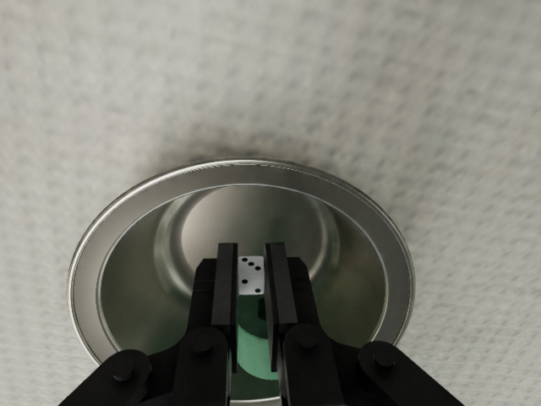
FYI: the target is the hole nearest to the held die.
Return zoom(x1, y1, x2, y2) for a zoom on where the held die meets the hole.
zoom(170, 240, 300, 370)
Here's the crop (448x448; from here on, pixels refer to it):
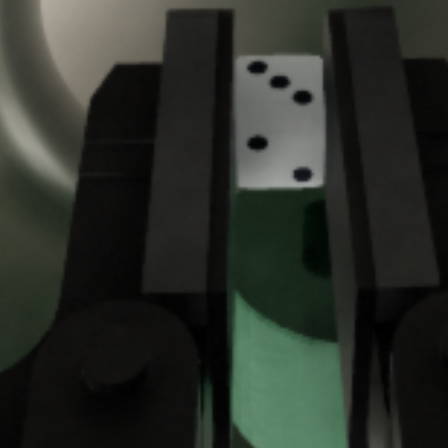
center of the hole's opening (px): (355, 236)
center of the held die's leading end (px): (279, 158)
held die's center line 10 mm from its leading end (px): (279, 90)
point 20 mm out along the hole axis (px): (360, 101)
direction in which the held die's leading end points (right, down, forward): [-0.03, 0.83, 0.55]
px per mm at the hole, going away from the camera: 6.2
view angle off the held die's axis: 44°
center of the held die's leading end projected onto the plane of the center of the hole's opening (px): (279, 253)

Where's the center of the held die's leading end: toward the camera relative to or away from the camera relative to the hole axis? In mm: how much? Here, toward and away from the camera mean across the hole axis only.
2.8 mm toward

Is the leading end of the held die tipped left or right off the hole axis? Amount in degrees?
0°

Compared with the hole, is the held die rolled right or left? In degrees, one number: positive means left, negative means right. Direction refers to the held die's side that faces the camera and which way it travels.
0

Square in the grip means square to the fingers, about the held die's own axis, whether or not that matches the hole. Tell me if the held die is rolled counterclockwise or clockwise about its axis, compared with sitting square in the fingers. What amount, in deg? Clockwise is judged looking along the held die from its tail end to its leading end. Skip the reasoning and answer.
1° clockwise

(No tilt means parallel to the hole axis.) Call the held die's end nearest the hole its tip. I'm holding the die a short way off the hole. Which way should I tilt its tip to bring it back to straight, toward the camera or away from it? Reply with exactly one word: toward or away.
toward

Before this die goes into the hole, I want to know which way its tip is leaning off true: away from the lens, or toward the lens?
Away from the lens
